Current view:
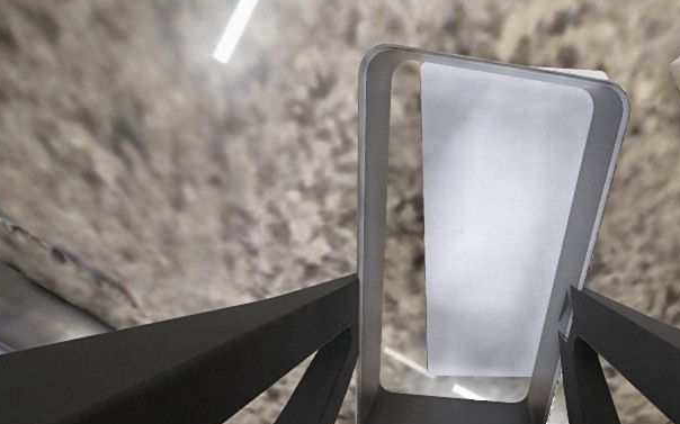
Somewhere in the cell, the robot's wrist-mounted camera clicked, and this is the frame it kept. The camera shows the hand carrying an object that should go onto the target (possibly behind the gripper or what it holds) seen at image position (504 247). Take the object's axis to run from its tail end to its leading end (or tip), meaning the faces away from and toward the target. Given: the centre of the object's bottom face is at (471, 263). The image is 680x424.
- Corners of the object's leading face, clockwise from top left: (389, 52), (601, 87), (527, 405), (376, 392)
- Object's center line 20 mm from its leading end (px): (469, 298)
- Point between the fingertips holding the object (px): (468, 300)
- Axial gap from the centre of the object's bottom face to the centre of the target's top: 6.9 mm
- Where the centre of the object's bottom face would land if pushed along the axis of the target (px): (472, 254)
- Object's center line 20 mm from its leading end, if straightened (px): (470, 298)
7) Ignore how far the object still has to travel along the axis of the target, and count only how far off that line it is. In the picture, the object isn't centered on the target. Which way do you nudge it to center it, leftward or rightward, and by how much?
Rightward, 10.1 mm
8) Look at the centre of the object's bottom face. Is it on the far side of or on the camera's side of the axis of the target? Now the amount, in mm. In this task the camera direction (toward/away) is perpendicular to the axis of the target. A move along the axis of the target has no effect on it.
Far side, 1.8 mm
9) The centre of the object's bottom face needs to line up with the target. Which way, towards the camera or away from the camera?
Towards
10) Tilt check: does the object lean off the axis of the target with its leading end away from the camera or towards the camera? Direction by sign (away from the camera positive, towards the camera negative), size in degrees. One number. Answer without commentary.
0.0
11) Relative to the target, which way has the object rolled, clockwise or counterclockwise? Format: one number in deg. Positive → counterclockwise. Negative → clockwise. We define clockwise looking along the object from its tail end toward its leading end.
-5.3
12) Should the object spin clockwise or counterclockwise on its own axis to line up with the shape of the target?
Counterclockwise
